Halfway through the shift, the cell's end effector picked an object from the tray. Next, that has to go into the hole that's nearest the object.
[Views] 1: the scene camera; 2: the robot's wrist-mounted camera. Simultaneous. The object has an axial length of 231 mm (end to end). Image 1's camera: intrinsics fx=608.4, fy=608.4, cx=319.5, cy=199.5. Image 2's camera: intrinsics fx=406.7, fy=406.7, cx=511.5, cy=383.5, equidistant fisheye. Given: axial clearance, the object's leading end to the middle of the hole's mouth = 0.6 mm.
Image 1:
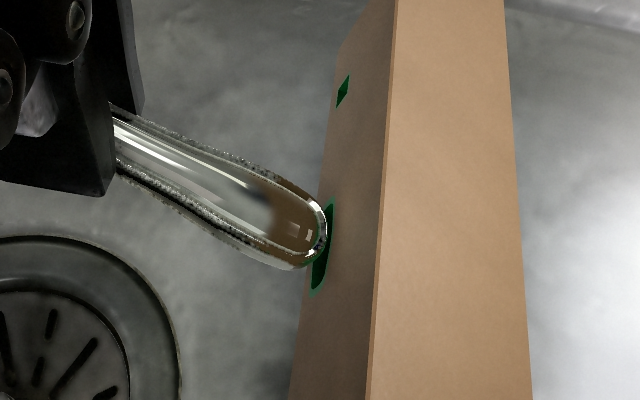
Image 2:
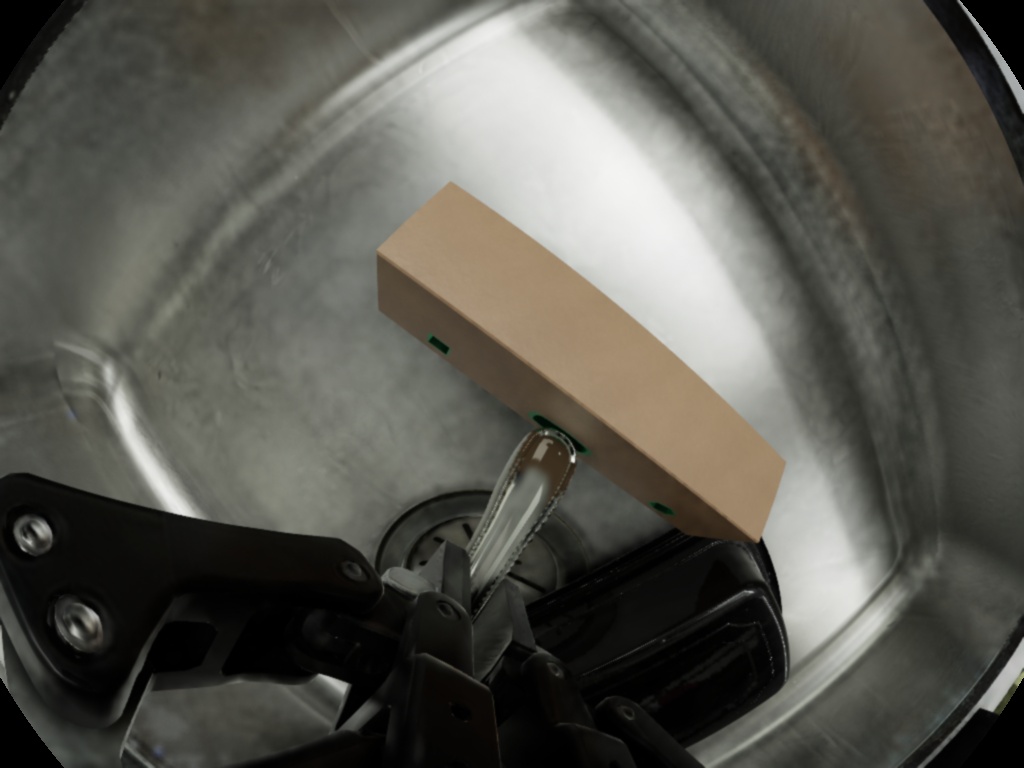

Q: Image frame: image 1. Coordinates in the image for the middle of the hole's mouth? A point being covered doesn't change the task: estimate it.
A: (322, 245)
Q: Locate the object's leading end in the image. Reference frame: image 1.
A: (321, 243)
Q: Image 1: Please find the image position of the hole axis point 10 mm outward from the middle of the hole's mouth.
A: (283, 232)
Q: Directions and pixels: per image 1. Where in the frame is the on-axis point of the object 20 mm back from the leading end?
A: (249, 207)
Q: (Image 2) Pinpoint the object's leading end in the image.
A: (560, 435)
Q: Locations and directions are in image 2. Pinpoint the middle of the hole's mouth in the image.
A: (560, 434)
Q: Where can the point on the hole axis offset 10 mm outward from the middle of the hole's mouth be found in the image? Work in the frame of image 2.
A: (545, 459)
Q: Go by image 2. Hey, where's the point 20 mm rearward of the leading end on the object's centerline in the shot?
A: (532, 483)
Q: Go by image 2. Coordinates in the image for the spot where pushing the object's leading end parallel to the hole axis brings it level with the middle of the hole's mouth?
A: (561, 434)
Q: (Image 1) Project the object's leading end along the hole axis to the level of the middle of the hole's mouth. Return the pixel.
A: (323, 244)
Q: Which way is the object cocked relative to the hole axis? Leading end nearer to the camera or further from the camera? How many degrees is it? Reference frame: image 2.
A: 13.2° further
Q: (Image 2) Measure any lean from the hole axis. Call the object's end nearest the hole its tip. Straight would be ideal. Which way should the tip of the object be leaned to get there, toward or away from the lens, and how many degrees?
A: Toward the lens, 13.2°
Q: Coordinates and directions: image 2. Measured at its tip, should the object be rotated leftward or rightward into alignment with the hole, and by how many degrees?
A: Rightward, 1.6°
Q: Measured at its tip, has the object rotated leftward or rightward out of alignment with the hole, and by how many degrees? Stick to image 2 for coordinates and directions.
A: Leftward, 1.6°
